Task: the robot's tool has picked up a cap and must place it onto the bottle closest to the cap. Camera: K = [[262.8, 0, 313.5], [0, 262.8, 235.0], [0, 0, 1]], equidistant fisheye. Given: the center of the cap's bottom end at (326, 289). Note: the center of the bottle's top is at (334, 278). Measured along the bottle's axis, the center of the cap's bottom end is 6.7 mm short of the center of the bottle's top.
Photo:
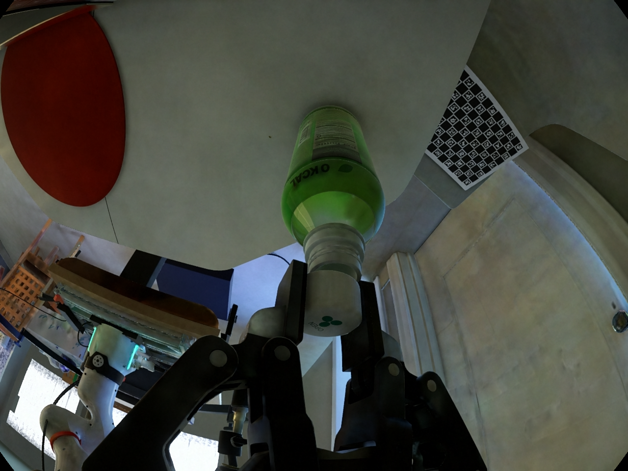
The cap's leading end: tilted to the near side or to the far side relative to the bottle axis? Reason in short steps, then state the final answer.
Leading end at (326, 289)
10 mm back along its center line: (326, 308)
If it were straight, that would be at (326, 308)
The difference has a component of 0.6 px to the far side
At about 1.27 px/mm, that's 0.6 / 1.27 = 0.5 mm
Its rear end leans asin(0.5 / 10) = 3° that way, so its leading end points to the near side
So: Near side
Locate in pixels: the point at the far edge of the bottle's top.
(334, 294)
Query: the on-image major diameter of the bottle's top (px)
53 px
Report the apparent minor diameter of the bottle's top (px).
34 px
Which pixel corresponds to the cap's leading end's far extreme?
(326, 306)
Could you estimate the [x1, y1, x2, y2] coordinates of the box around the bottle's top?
[308, 260, 361, 294]
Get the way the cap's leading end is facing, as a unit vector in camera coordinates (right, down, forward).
[0.04, -0.69, 0.72]
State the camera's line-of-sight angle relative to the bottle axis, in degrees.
50°
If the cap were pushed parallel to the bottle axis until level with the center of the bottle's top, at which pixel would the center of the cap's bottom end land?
(326, 278)
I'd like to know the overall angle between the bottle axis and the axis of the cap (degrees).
3°
